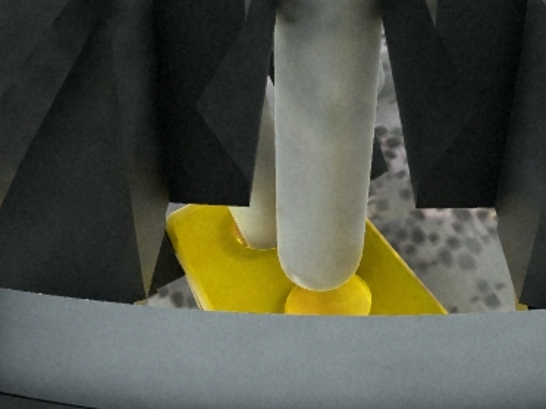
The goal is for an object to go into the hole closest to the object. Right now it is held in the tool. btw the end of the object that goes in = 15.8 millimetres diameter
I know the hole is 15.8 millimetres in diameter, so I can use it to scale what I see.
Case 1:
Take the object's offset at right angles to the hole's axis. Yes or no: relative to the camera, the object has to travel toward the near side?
Yes

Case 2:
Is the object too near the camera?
No

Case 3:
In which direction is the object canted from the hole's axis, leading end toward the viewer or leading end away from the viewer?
Toward

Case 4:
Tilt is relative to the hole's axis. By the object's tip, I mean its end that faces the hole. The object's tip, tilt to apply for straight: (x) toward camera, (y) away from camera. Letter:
y

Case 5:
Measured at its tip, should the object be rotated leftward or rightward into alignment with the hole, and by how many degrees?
Rightward, 16°

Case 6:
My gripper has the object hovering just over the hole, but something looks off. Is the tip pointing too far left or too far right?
Too far left.

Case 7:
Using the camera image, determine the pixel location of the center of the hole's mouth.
(327, 304)

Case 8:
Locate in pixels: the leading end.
(319, 270)

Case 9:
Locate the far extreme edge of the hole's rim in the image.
(315, 274)

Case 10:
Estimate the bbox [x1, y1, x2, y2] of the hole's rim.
[287, 271, 369, 340]

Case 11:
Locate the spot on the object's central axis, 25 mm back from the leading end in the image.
(323, 169)

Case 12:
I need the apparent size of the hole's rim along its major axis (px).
83

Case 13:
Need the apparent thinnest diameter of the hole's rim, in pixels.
66

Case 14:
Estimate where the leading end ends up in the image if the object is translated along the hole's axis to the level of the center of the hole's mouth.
(324, 285)

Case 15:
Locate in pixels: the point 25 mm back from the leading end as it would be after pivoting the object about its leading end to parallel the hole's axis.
(286, 186)
